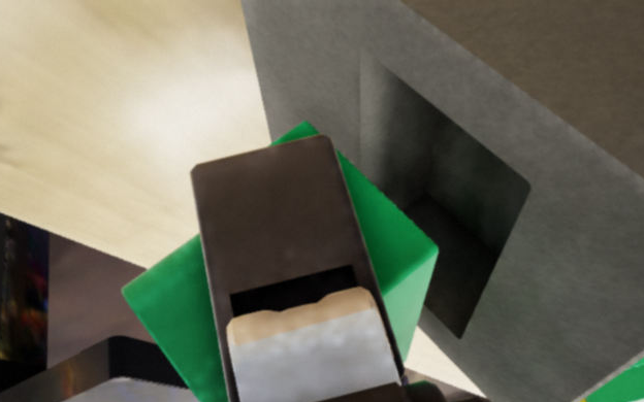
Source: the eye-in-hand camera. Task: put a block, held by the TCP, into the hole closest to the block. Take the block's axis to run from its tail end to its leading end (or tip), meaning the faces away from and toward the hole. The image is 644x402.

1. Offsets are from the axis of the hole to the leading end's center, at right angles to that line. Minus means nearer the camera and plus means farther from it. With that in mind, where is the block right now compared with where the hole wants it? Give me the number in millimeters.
+3 mm
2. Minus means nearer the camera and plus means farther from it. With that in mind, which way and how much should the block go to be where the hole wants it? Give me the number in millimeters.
-3 mm
